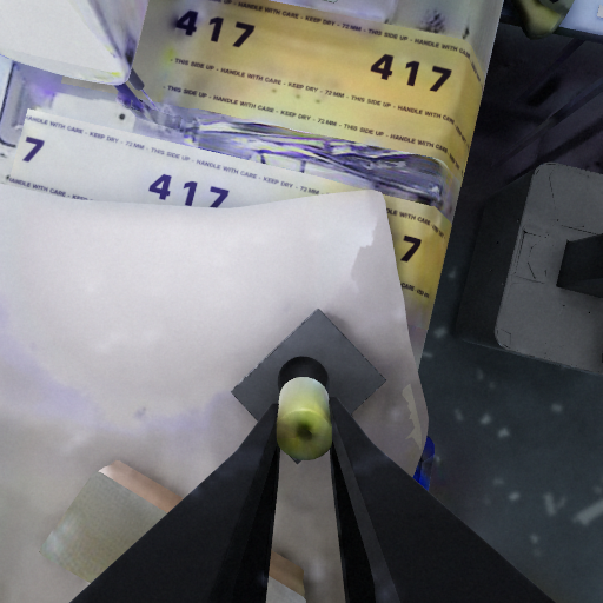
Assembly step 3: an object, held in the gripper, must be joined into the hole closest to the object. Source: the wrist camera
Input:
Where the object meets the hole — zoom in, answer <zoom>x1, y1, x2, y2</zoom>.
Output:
<zoom>220, 320, 360, 460</zoom>
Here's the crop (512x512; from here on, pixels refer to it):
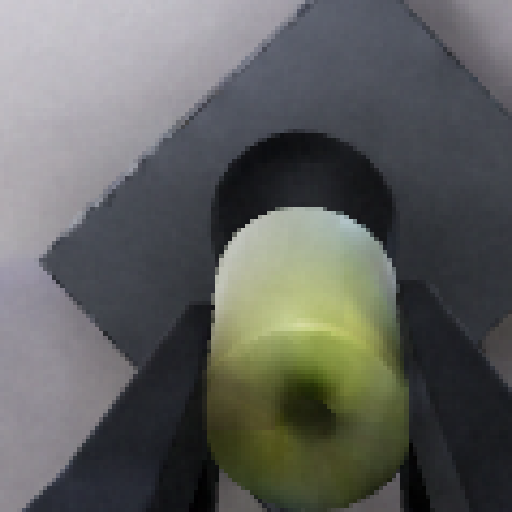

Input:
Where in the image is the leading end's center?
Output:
x=307, y=289

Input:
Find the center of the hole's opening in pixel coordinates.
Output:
x=304, y=228

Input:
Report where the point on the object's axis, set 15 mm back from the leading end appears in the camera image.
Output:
x=306, y=378

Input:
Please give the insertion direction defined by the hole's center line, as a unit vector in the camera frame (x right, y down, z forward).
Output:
[0.01, 0.02, 1.00]

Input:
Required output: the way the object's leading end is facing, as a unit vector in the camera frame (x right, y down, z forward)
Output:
[0.01, -0.23, 0.97]

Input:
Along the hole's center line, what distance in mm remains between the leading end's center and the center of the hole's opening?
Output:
Hard to tell from nearly end-on: about 15 to 30 mm. A look from the side would help.

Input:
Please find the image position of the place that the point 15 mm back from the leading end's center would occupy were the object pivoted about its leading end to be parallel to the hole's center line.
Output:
x=306, y=340

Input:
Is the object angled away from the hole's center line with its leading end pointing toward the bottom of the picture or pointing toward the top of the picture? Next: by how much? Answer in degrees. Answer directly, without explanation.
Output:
14 degrees up

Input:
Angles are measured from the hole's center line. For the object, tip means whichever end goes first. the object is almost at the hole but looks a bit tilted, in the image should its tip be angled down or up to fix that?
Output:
its tip should be angled down.
